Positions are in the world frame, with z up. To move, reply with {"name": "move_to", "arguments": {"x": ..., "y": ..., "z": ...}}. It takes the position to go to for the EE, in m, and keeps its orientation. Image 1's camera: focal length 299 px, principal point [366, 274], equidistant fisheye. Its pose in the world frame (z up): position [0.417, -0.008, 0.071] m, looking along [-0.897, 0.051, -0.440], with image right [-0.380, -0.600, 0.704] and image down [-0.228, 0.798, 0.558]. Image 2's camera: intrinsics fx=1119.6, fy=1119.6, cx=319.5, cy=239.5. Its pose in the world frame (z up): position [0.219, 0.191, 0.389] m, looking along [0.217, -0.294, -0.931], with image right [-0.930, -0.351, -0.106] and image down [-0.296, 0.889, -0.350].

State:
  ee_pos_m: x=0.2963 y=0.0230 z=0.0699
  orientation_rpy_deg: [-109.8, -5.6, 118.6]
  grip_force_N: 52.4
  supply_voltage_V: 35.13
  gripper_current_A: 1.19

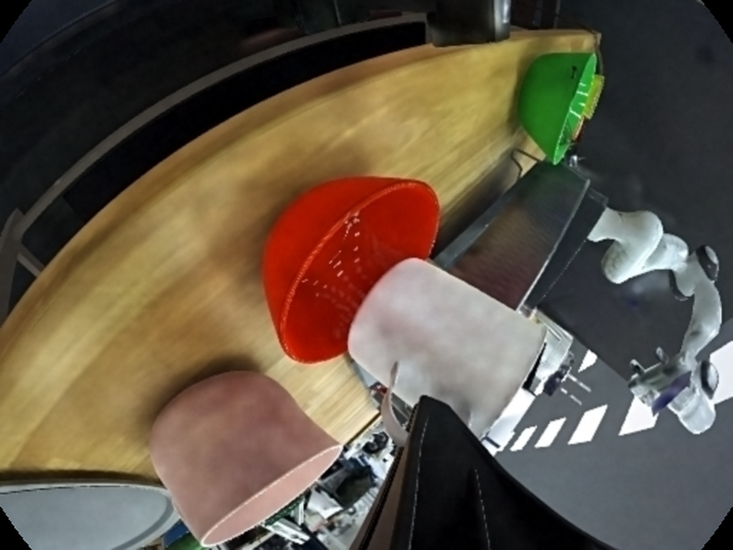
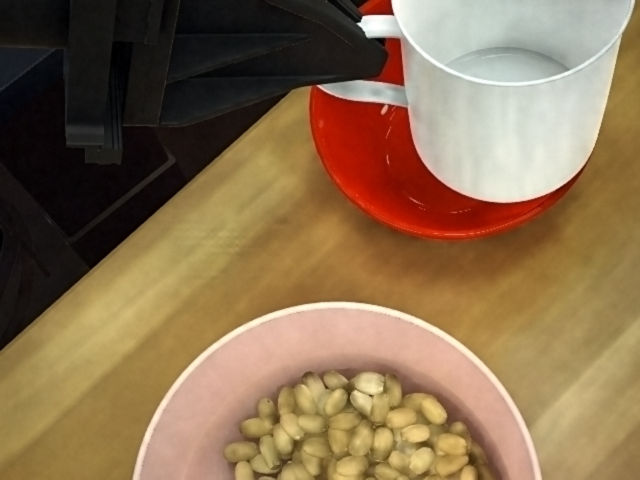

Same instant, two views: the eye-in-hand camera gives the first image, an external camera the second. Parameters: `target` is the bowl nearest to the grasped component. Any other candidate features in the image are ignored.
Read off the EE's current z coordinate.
0.0699 m
